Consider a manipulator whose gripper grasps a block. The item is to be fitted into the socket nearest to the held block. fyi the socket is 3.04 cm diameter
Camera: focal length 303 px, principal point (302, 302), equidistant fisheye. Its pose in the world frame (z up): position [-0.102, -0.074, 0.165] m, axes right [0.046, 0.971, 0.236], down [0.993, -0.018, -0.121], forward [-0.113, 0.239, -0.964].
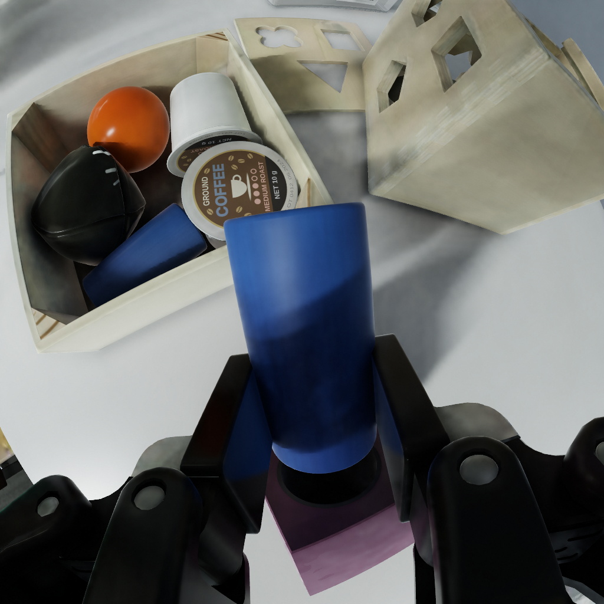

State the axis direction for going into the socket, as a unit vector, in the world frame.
[0.91, 0.19, -0.38]
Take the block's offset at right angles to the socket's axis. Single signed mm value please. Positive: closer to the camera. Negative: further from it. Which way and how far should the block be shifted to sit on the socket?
-2.2
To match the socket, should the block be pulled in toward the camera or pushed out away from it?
Pushed out
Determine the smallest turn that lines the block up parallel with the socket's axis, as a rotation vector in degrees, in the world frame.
[0, 0, 0]
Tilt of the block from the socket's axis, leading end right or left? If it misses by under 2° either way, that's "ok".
ok
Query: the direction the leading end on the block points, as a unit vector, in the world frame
[0.91, 0.18, -0.37]
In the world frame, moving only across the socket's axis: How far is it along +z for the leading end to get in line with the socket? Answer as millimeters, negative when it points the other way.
-1.9
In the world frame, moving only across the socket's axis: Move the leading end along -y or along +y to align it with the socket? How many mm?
0.7 mm +y
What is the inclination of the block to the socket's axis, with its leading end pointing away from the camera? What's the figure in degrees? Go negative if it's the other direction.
0
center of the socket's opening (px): (328, 465)
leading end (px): (323, 435)
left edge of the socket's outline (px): (281, 470)
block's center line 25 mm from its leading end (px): (313, 359)
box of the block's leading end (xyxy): [271, 404, 376, 475]
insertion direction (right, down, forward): [0.13, 0.94, 0.30]
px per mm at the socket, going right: 3.2
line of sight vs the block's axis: 47°
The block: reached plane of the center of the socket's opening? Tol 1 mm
no
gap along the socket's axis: 15.9 mm
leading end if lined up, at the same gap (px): (324, 430)
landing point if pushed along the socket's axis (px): (328, 470)
